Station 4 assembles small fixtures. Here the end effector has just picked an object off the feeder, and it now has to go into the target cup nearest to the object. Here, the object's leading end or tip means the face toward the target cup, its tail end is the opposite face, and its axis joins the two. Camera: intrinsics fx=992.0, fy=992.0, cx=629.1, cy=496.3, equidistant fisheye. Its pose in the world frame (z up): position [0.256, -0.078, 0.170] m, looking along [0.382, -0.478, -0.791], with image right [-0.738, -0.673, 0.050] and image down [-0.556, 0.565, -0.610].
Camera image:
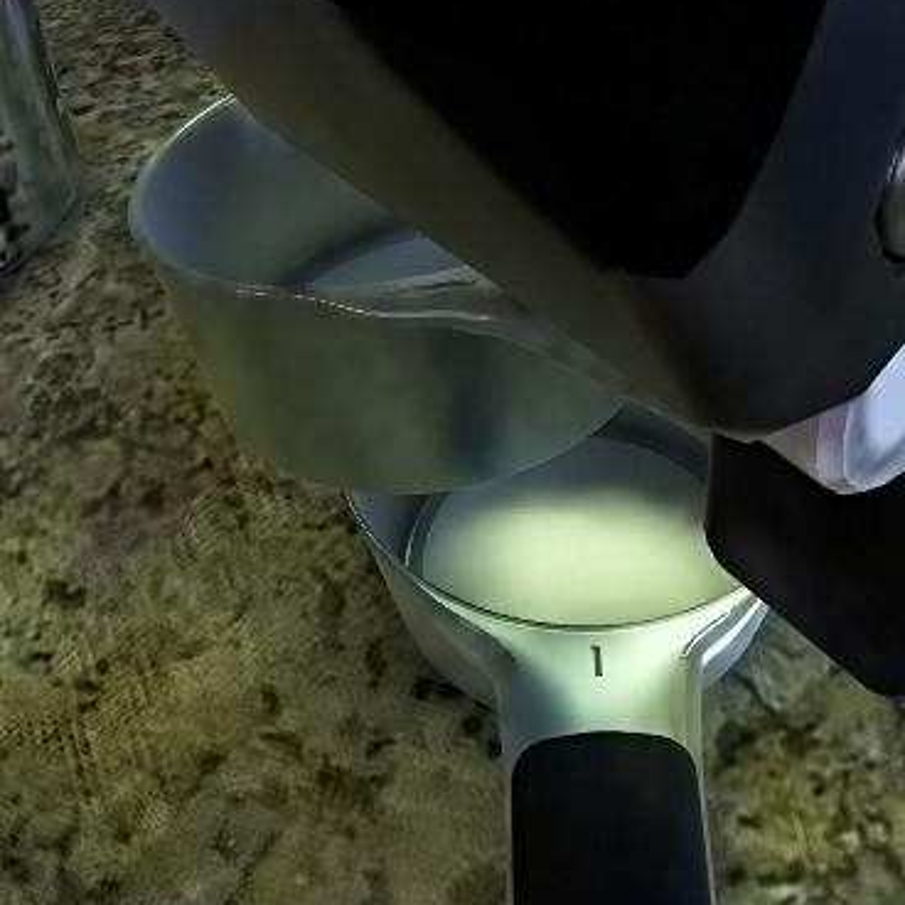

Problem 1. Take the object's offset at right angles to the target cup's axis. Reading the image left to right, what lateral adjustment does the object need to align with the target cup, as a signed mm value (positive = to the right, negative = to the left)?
+23.3 mm
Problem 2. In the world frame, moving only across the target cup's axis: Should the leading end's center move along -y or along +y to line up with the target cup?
-y
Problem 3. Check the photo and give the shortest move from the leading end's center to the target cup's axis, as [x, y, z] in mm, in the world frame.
[-11.6, -20.8, 0.0]
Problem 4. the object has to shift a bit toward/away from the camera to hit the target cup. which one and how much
away, 4.9 mm
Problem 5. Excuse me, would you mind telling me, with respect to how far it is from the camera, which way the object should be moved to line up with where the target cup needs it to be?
Farther from the camera
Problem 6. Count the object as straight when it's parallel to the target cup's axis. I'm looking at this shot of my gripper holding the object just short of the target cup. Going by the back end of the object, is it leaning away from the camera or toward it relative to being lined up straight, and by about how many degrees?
Away from the camera, 6°
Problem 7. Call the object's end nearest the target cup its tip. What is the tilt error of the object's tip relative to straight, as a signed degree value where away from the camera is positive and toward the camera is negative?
-6°
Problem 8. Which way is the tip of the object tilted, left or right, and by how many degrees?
Right, 3 degrees
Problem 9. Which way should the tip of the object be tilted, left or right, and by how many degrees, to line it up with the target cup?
Left, 3 degrees
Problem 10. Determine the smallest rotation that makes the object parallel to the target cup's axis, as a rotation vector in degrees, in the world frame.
[-1, -6, 0]
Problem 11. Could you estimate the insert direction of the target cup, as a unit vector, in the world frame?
[0.00, 0.00, -1.00]
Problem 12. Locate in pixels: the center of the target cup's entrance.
(585, 409)
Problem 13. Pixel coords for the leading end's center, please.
(434, 338)
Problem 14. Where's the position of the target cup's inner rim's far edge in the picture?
(567, 254)
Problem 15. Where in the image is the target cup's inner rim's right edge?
(824, 398)
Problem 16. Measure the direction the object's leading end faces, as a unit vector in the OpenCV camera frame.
[0.02, 0.68, 0.73]
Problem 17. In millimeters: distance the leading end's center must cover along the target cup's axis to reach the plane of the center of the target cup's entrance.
22.9 mm
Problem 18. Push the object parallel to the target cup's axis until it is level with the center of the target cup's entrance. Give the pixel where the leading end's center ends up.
(447, 439)
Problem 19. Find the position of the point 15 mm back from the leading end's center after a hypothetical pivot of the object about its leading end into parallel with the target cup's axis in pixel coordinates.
(425, 259)
